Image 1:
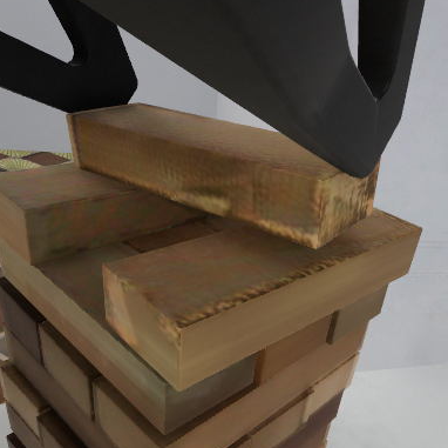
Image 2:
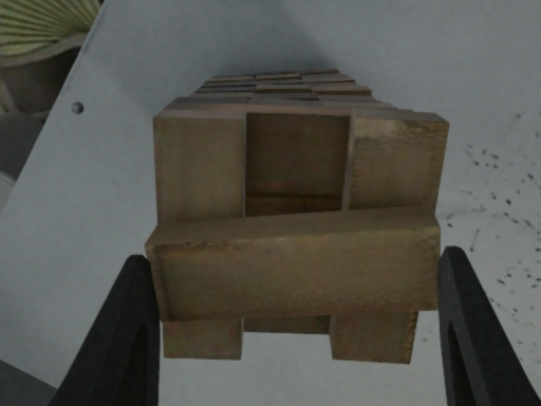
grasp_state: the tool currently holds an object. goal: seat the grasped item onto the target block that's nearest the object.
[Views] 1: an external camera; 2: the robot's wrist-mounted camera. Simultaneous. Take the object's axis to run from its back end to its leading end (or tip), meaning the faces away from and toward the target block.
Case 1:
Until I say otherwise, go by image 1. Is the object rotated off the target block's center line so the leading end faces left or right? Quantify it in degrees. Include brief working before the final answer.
Leading end at (210, 189)
10 mm back along its center line: (210, 143)
If it were straight, that would be at (214, 144)
The difference has a component of 4.2 px left
At about 4.7 px/mm, that's 4.2 / 4.7 = 0.9 mm
Its back end leans asin(0.9 / 10) = 5° that way, so its leading end points right
=> right, 5 deg
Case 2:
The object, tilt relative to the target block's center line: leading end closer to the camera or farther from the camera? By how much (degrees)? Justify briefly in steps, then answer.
If it were straight, the object would be seen about 69° from end-on
It's seen about 71° from end-on
Its back end leans 71 - 69 = 2° farther from the camera, so its leading end points closer to the camera
=> closer, 2 deg
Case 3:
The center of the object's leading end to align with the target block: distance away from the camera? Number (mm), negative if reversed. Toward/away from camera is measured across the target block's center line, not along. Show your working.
Image 1: leading end at (210, 189), target block at (200, 251)
Image 2: leading end at (293, 252), target block at (291, 234)
Let g be the gap along the axis, d the offset away from image 1's camera, and s the offset to the right in image 1
s ≈ 1.2 mm
In image 1 it looks 14.2 mm out along the axis: 0.88 g + 0.47 d = 14.2
In image 2 it looks 4.8 mm out along the axis: 0.4 g - 0.68 d - 0.61 s = 4.8
Solving: g = 15.6 mm, d = 1.0 mm
=> -1.0
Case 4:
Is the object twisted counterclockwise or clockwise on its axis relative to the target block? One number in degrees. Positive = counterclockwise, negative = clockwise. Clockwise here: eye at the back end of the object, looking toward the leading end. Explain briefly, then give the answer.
Across its leading end, its midline runs from (110, 158) to (346, 231)
Matched to the target block, that would run from (125, 155) to (333, 238)
So it's rolled about 8° counterclockwise
=> +8
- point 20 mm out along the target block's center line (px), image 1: (206, 170)
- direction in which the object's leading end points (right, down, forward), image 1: [-0.04, 0.84, 0.53]
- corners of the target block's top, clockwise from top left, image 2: (244, 196), (341, 198), (336, 271), (243, 268)
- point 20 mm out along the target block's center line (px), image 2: (293, 265)
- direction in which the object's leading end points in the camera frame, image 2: [0.09, -0.38, 0.92]
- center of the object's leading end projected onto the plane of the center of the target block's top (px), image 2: (292, 229)
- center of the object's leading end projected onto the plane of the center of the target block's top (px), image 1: (205, 250)
